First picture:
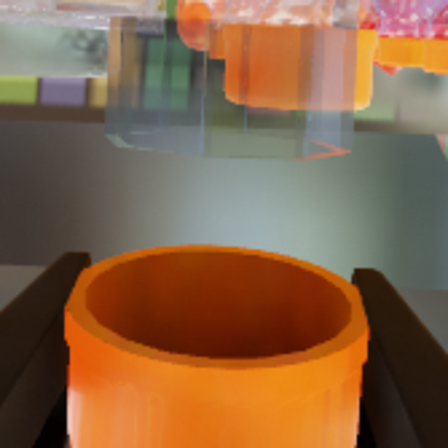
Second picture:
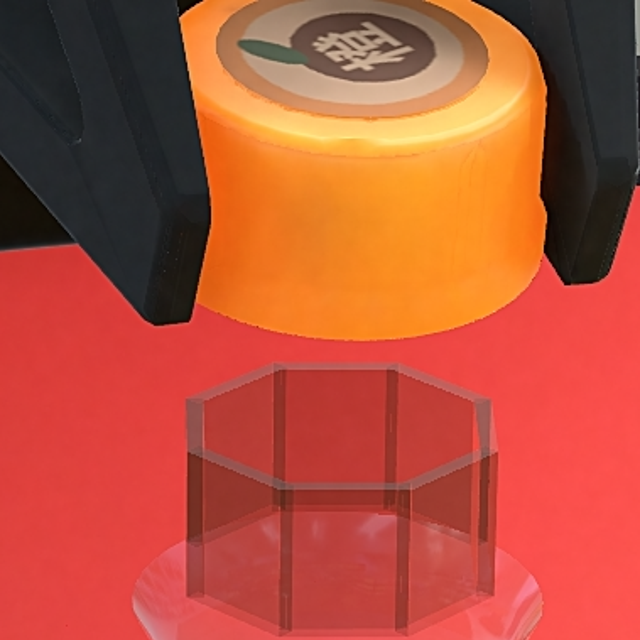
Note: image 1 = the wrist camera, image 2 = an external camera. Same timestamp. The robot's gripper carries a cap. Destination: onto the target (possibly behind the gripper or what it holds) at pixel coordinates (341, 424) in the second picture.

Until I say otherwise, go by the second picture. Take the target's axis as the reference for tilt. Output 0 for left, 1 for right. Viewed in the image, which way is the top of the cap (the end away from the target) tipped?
1

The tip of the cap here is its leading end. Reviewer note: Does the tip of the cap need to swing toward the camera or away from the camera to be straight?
The tip needs to swing 7° toward the camera.
